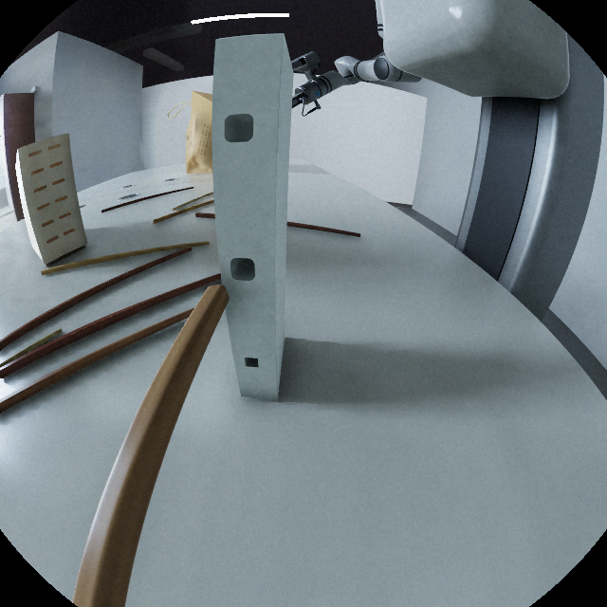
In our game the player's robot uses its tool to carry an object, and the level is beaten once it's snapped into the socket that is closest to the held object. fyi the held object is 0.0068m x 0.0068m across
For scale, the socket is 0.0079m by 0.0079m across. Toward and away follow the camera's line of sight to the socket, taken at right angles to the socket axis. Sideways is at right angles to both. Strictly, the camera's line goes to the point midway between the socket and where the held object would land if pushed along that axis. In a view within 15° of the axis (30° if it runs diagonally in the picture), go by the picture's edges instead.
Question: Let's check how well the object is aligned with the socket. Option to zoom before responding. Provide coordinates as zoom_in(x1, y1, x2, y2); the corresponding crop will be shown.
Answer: zoom_in(180, 220, 310, 350)
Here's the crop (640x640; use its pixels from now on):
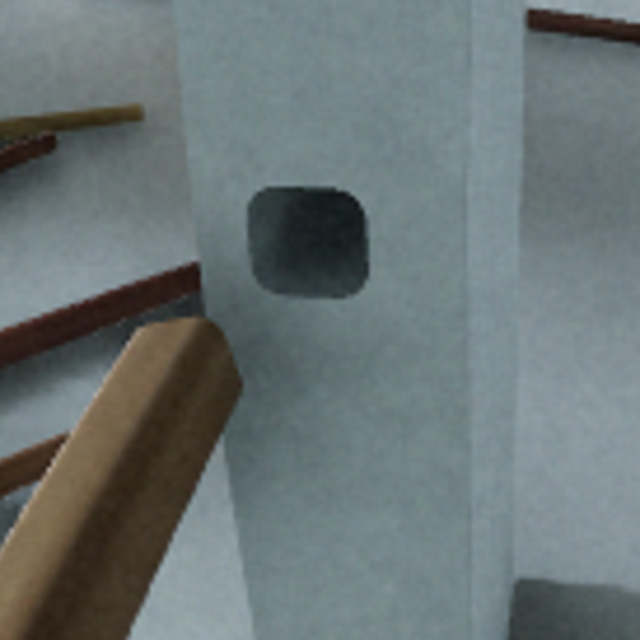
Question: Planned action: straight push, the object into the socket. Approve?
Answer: No. Turn the object 12.9° clockwise, as seen from its tail end. Shift the object 3 mm right and 10 mm closer to the camera. Then slide it straight in.
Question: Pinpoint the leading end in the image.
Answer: [190, 359]
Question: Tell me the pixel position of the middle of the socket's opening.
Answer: [307, 243]
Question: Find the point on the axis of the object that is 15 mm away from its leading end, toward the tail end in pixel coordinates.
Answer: [113, 499]
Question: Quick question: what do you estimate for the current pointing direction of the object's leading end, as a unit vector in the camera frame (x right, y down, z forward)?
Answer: [0.03, -0.55, 0.83]
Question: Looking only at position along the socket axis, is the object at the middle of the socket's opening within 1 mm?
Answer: no
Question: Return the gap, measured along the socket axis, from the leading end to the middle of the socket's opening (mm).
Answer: 4 mm
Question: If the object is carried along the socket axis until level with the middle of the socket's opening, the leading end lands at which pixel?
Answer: [207, 328]
